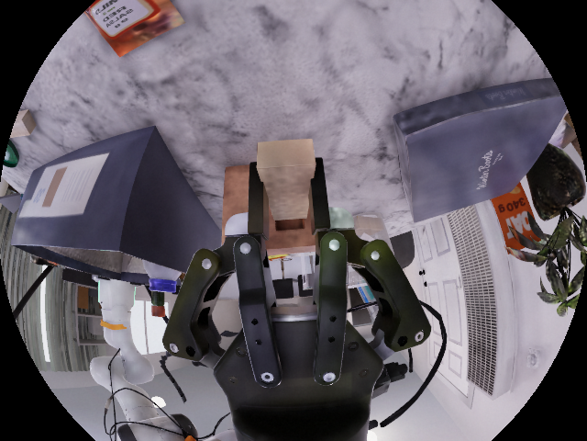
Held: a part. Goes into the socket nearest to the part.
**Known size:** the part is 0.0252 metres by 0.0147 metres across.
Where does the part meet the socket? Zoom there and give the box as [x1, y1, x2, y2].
[180, 120, 370, 310]
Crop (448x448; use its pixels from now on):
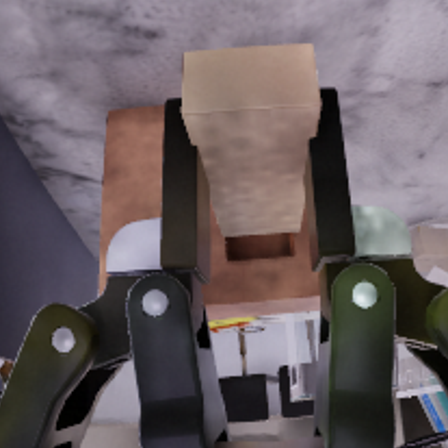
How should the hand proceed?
Tilt the part's back end 3° right and 5° to the far side, pivoting on its leading end. Move the part 8 mm to the far side. Then push it straight in.
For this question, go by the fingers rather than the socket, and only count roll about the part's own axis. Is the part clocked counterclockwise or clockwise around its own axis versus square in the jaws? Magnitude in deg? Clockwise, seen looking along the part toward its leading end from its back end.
counterclockwise, 1°
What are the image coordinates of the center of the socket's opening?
(259, 238)
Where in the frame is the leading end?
(260, 213)
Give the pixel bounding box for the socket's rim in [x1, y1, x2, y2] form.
[223, 216, 295, 261]
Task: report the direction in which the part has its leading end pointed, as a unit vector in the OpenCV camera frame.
[0.01, 0.29, 0.96]
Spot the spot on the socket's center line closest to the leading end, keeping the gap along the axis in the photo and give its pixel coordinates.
(263, 192)
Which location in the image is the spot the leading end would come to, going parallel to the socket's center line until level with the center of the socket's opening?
(256, 255)
